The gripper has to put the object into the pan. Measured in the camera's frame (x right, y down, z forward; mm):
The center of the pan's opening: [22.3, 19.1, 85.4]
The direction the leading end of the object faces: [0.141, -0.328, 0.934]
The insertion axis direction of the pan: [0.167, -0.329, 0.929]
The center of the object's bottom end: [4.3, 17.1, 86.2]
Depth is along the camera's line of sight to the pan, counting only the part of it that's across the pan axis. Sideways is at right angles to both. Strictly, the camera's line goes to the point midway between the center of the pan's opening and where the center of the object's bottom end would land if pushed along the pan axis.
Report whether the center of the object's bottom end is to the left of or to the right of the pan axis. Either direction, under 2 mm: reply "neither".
Left
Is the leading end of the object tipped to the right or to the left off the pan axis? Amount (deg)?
2° left
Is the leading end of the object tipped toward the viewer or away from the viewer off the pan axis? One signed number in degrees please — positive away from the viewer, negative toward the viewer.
0
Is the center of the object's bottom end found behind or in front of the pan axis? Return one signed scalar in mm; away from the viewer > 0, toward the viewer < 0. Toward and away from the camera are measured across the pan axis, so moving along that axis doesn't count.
-2
